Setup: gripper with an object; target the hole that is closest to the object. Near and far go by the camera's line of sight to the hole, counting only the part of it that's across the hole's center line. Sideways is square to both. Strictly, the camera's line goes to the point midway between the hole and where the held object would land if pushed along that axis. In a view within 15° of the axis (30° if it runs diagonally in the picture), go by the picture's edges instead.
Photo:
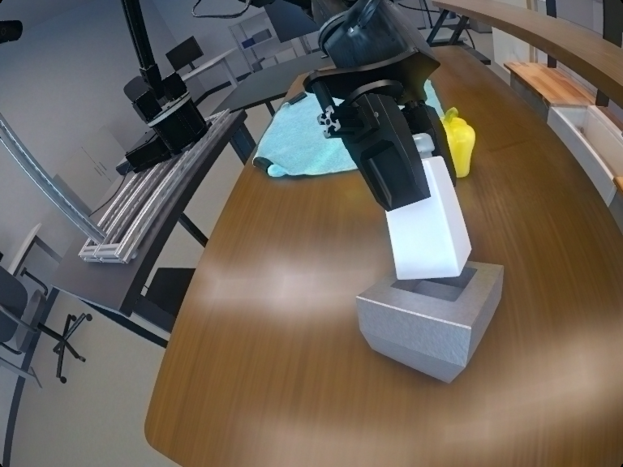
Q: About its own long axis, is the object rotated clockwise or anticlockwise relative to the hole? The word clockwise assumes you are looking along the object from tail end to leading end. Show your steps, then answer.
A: Across its leading end, its midline runs from (409,267) to (466,261)
Matched to the hole, that would run from (410,265) to (465,263)
So it's rolled about 7° anticlockwise
Answer: anticlockwise
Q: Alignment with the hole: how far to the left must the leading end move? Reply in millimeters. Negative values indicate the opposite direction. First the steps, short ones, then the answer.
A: Leading end at (436,264), hole at (436,277)
Gap along the axis ≈ 4.6 mm
Pushed straight in, it lands at (437,272)
Its miss has a component of 1.1 px to the right
Scale that way ≈ 1.8 px/mm
Offset = 1.1 / 1.8 = 0.6 mm
Answer: 0.6
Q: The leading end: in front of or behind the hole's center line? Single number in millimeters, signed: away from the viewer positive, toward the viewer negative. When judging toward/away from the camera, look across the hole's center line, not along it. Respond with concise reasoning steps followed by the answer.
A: Leading end at (436,264), hole at (436,277)
Gap along the axis ≈ 4.6 mm
Pushed straight in, it lands at (437,272)
Its miss has a component of 5.3 px away from the viewer
Scale that way ≈ 0.82 px/mm
Offset = 5.3 / 0.82 = 6.5 mm
Answer: 6.5
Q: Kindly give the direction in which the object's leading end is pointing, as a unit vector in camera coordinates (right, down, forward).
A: [0.32, 0.94, 0.11]
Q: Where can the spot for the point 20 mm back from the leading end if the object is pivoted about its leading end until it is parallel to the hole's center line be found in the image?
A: (435,229)
